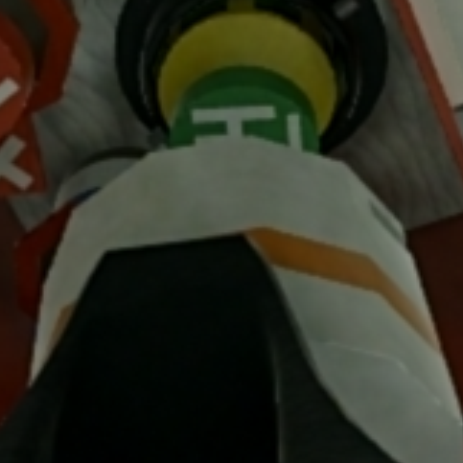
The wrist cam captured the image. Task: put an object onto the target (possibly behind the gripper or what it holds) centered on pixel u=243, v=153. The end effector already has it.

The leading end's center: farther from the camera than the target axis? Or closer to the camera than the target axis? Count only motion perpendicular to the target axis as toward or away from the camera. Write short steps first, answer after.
Leading end at (231, 292), target at (243, 153)
Gap along the axis ≈ 51.8 mm
Pushed straight on, it lands at (242, 136)
Its miss has a component of 16.1 px closer to the camera
Scale that way ≈ 3.92 px/mm
Offset = 16.1 / 3.92 = 4.1 mm
Answer: Closer

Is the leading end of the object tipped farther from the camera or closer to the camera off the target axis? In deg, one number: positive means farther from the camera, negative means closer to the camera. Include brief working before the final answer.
If it were straight, the object would be seen about 39° from end-on
It's seen about 38° from end-on
Its back end leans 39 - 38 = 1° closer to the camera, so its leading end points farther from the camera
Answer: 1

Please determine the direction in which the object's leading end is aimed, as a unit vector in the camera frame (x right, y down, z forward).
[-0.12, -0.46, 0.88]

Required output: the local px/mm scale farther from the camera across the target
3.9
